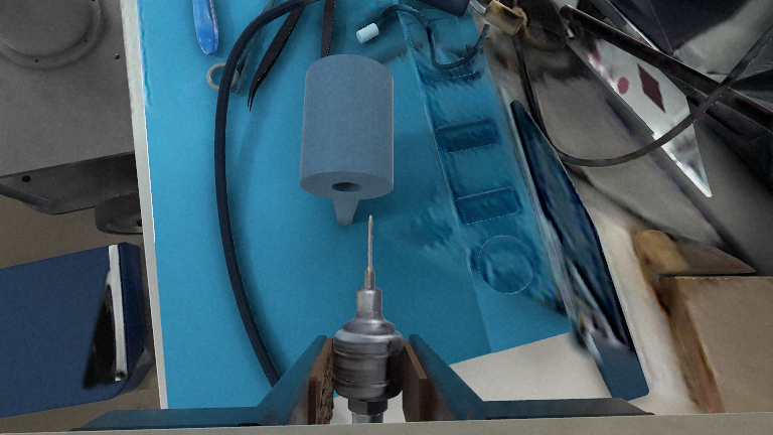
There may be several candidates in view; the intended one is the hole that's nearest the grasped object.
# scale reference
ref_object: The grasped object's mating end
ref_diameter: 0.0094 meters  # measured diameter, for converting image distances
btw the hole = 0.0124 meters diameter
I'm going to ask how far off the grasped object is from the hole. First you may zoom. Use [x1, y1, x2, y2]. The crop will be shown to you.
[280, 120, 510, 350]
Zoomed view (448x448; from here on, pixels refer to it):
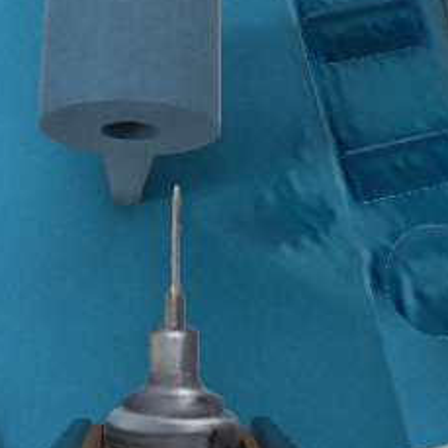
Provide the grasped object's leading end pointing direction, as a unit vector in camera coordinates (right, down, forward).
[0.01, -1.00, 0.09]
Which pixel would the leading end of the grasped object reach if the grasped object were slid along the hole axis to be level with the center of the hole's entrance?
(177, 112)
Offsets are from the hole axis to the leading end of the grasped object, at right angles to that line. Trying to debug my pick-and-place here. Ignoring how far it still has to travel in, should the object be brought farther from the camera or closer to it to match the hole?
Farther
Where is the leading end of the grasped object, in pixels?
(176, 184)
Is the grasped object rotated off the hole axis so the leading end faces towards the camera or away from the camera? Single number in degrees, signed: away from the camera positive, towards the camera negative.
-8.0
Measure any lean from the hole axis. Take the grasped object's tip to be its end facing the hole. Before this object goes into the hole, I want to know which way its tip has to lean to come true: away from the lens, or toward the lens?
Away from the lens
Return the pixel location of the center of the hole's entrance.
(130, 131)
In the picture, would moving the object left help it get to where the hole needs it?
Yes
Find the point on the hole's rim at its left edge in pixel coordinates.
(100, 130)
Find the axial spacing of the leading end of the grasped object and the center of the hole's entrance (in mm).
14.3
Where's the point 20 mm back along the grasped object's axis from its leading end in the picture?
(174, 291)
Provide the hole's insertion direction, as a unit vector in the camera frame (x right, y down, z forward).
[0.00, -0.97, 0.23]
